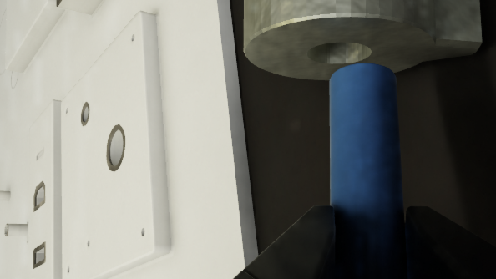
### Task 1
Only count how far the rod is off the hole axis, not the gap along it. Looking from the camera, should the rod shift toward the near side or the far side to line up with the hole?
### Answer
Far side
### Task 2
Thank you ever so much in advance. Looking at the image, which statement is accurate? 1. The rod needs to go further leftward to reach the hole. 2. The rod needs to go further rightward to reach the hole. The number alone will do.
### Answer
1
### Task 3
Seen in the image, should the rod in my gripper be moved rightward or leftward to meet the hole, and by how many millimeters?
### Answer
Leftward, 5 mm
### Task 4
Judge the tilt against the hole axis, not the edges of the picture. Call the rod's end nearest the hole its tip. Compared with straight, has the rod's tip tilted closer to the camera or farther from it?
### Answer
Farther from the camera.
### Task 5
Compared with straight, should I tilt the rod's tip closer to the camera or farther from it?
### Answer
Closer to the camera.
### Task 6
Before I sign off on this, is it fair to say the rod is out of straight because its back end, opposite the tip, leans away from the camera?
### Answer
No
